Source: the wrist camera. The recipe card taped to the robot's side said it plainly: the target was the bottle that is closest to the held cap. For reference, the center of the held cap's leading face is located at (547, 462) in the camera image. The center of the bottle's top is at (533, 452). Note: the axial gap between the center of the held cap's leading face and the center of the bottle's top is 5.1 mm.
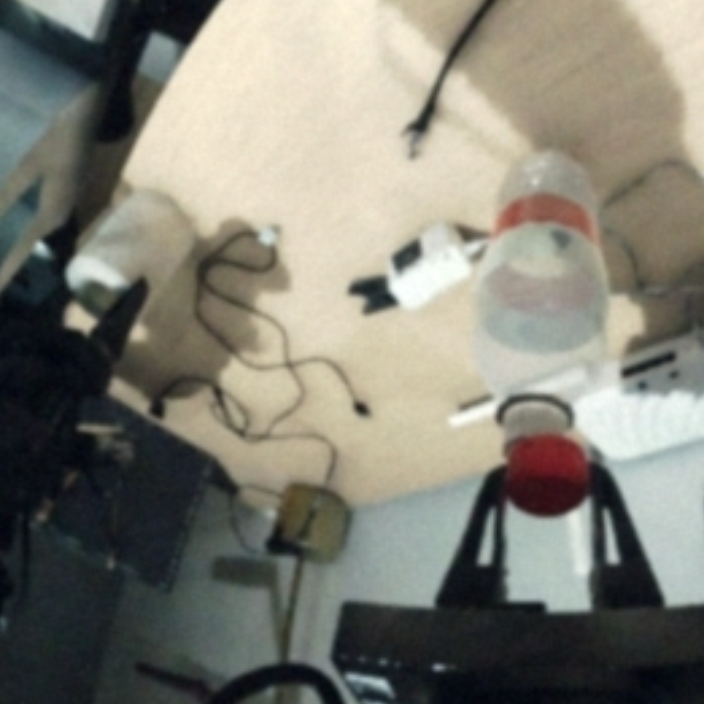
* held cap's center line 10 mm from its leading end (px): (547, 482)
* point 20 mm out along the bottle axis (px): (530, 498)
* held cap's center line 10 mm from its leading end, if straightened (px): (546, 485)
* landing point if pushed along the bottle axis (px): (547, 450)
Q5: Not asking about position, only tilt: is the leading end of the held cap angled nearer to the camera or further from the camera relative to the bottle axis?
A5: further
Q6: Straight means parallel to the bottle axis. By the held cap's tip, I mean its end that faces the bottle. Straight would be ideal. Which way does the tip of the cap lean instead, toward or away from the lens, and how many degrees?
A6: Away from the lens, 12°
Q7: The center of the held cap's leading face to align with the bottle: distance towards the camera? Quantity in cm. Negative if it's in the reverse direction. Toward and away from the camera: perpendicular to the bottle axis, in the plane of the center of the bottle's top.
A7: -0.21
